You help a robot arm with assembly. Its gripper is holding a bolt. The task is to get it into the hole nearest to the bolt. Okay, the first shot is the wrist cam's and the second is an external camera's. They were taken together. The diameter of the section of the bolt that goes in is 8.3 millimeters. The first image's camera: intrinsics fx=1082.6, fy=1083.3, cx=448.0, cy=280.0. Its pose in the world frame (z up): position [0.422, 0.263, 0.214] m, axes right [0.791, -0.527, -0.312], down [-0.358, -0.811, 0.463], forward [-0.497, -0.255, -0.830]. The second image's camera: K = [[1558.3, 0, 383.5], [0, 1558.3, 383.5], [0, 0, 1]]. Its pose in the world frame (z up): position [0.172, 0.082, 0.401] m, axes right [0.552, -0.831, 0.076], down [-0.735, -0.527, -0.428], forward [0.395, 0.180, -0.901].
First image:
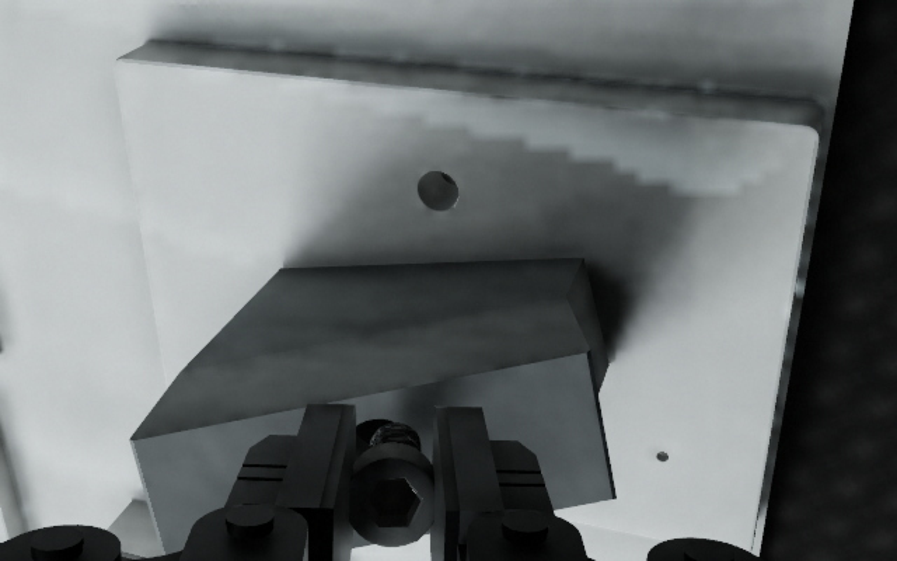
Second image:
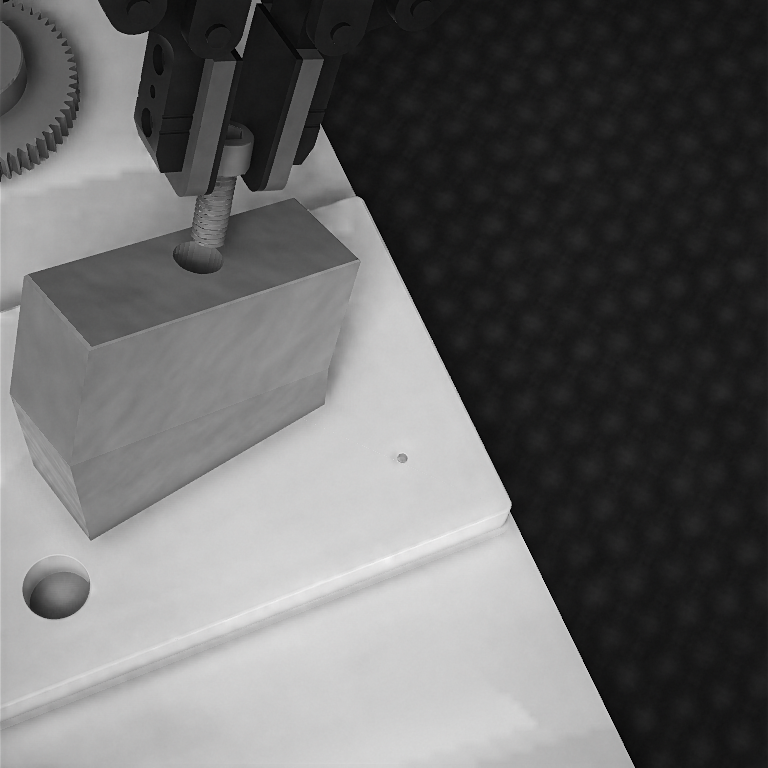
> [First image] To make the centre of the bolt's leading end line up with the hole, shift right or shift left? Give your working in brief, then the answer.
Leading end at (395, 446), hole at (379, 452)
Gap along the axis ≈ 3.4 mm
Pushed straight in, it lands at (396, 439)
Its miss has a component of 15.4 px right
Scale that way ≈ 6.03 px/mm
Offset = 15.4 / 6.03 = 2.6 mm
Answer: left
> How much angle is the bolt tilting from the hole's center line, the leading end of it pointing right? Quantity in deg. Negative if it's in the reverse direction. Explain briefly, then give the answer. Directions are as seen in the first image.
Leading end at (395, 446)
20 mm back along its center line: (392, 484)
If it were straight, that would be at (390, 498)
The difference has a component of 1.0 px right
At about 6.93 px/mm, that's 1.0 / 6.93 = 0.1 mm
Its tail end leans asin(0.1 / 20) = 0° that way
Answer: 0
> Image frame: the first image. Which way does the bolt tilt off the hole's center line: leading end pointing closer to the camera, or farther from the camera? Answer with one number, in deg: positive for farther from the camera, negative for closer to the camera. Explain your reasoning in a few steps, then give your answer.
If it were straight, the bolt would be seen about 22° from end-on
It's seen about 16° from end-on
Its tail end leans 22 - 16 = 6° closer to the camera, so its leading end points farther from the camera
Answer: 6
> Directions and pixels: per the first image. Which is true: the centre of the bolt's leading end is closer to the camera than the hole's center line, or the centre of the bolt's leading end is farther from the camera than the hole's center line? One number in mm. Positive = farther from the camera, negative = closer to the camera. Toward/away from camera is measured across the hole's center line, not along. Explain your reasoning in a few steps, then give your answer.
The first image: leading end at (395, 446), hole at (379, 452)
The second image: leading end at (207, 238), hole at (198, 257)
Let g be the gap along the axis, d the offset away from the first image's camera, and s the offset to the right in the first image
s ≈ 2.5 mm
In the first image it looks -1.3 mm out along the axis: 0.38 g + 0.92 d - 0.02 s = -1.3
In the second image it looks 4.8 mm out along the axis: 0.79 g - 0.56 d + 0.25 s = 4.8
Solving: g = 3.3 mm, d = -2.7 mm
Answer: -2.7
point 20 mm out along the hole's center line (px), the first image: (371, 504)
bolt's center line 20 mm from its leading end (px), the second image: (220, 163)
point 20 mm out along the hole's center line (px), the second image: (213, 189)
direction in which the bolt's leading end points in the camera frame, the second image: [-0.21, 0.79, 0.57]
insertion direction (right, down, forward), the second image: [-0.24, 0.72, 0.65]
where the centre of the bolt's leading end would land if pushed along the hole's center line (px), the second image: (205, 249)
